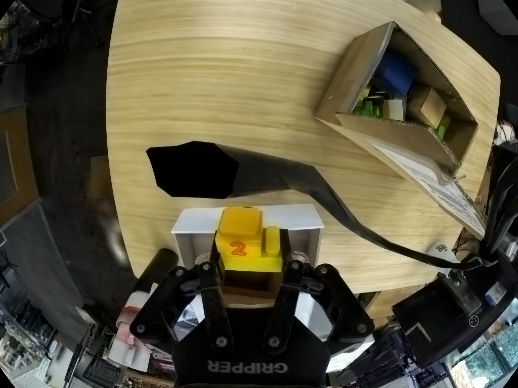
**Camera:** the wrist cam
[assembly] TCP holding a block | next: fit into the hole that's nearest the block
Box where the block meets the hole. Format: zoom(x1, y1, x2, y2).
zoom(170, 200, 330, 360)
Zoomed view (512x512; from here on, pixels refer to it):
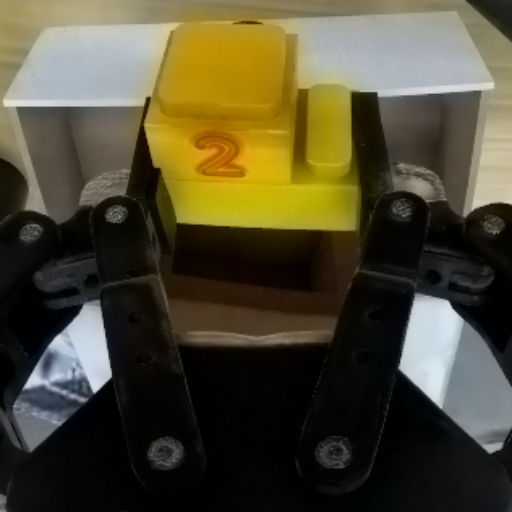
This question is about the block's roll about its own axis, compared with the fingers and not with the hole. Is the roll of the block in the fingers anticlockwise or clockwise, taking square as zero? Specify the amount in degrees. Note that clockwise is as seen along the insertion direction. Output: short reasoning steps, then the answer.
Across its leading end, its midline runs from [177, 174] to [356, 181]
Square in the fingers, that would run from [176, 179] to [355, 176]
So it's rolled about 4° clockwise
Answer: 4 degrees clockwise
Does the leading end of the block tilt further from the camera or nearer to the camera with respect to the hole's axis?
Further
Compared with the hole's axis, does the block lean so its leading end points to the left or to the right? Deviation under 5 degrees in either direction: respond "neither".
Right
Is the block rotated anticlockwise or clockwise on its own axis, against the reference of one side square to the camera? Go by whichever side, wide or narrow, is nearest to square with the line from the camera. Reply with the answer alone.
Clockwise
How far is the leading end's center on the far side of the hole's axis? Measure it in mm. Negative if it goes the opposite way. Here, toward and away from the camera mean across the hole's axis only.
-11.2
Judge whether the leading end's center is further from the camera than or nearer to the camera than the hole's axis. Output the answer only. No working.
Nearer
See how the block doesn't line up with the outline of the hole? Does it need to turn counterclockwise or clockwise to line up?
counterclockwise
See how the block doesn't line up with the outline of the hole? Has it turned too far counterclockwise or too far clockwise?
clockwise
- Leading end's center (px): [265, 179]
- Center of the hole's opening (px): [256, 244]
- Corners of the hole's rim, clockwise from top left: [180, 195], [329, 217], [339, 294], [171, 273]
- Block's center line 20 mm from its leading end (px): [262, 130]
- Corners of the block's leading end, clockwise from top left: [186, 130], [355, 136], [356, 231], [167, 222]
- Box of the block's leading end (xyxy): [167, 130, 356, 231]
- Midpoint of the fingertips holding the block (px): [265, 116]
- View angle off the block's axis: 37 degrees
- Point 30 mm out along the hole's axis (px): [277, 173]
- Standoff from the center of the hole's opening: 36.1 mm
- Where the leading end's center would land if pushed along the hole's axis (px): [240, 266]
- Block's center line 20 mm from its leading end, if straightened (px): [283, 120]
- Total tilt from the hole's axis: 19 degrees
